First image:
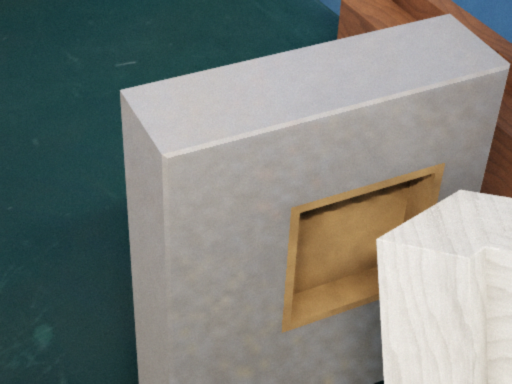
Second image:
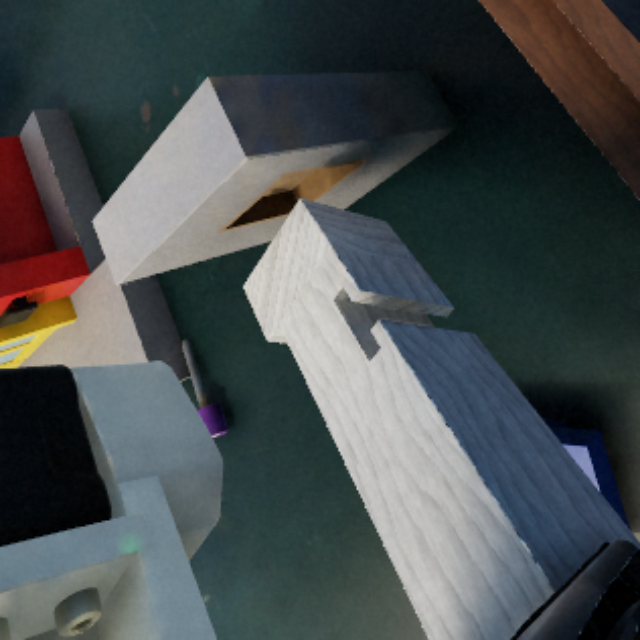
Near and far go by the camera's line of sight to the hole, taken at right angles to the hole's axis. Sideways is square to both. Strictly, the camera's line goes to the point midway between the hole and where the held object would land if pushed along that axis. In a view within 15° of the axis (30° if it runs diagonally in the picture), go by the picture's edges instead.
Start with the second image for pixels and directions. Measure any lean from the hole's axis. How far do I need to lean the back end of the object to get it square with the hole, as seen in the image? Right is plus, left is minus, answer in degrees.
-4.2°
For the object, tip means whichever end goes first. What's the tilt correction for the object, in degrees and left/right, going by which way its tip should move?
4.2° right
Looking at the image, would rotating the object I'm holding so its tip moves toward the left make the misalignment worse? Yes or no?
Yes
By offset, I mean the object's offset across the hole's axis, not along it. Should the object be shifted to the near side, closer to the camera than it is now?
No
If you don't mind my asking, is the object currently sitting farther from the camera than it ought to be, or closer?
closer
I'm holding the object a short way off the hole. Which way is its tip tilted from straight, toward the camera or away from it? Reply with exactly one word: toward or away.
away
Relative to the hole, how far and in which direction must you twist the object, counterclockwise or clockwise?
Twist it 8.0° counterclockwise.
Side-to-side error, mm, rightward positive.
-2.6 mm
